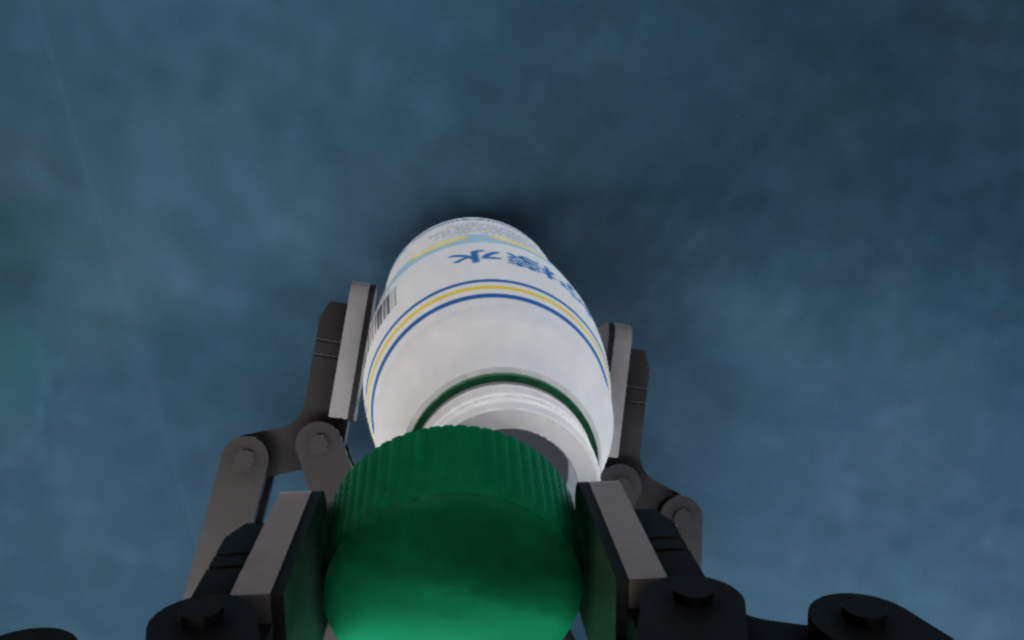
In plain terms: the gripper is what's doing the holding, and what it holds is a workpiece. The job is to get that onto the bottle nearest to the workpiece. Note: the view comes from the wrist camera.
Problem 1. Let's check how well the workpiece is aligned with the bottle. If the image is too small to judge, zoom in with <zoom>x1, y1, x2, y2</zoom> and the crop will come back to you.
<zoom>190, 190, 640, 640</zoom>
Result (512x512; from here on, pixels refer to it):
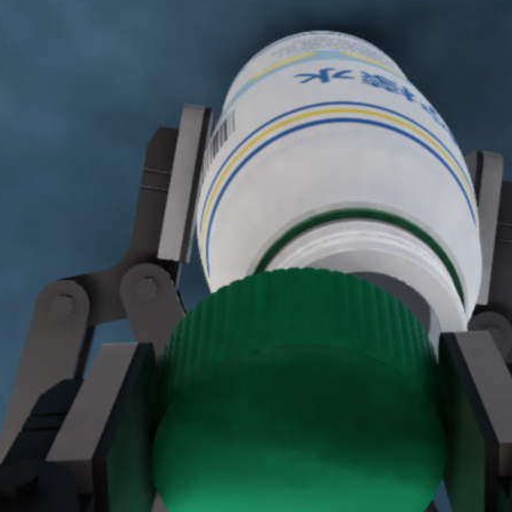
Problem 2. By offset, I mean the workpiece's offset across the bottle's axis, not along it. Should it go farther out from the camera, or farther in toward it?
Farther in toward the camera, 0.7 mm.
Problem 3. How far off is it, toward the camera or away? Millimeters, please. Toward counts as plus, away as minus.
-0.7 mm
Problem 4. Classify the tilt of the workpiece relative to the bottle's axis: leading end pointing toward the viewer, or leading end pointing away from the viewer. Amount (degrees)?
toward, 14.8 deg
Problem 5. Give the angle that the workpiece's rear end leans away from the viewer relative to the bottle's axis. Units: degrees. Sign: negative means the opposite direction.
14.8
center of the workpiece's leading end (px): (299, 384)
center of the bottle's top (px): (361, 350)
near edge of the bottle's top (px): (350, 246)
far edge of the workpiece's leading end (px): (312, 487)
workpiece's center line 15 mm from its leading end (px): (300, 455)
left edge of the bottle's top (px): (251, 363)
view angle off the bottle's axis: 23.1 deg
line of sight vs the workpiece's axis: 39.4 deg
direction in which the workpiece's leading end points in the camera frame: [-0.07, -0.45, 0.89]
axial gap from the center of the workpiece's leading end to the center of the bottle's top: 8.2 mm
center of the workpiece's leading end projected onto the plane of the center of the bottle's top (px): (298, 362)
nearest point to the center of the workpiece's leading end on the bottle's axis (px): (364, 372)
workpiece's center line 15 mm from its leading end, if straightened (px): (300, 430)
